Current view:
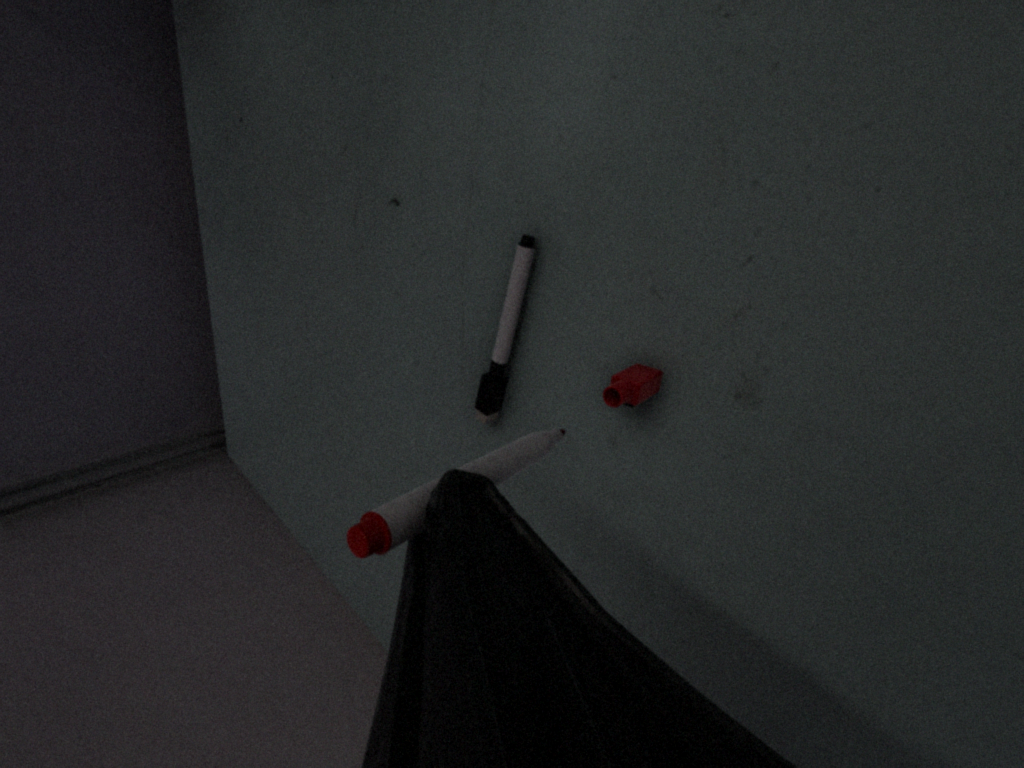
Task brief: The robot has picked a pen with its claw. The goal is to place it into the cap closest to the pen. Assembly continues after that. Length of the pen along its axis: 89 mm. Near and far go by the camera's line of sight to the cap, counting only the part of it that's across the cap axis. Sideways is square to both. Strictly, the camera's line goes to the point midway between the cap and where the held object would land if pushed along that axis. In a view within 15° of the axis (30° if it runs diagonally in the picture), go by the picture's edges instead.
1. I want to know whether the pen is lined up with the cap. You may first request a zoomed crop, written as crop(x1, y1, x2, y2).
crop(470, 320, 650, 500)
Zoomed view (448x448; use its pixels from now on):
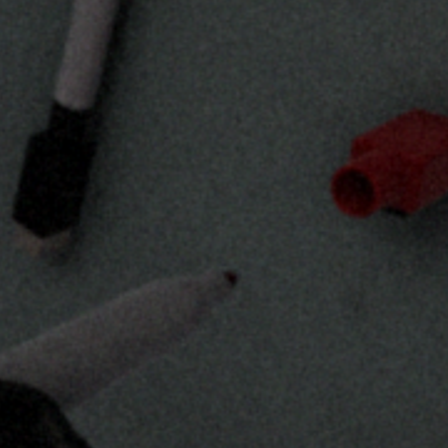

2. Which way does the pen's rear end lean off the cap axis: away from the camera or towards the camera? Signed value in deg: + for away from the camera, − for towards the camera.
-9

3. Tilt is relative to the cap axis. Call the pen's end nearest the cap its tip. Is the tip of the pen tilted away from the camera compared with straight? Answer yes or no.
yes
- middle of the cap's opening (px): [354, 191]
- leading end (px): [232, 277]
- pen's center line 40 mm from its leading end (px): [71, 364]
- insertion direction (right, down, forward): [0.65, -0.25, 0.72]
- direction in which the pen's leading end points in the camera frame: [0.55, -0.17, 0.82]
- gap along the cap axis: 37 mm
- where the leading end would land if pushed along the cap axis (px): [358, 204]
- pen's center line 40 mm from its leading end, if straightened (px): [41, 388]
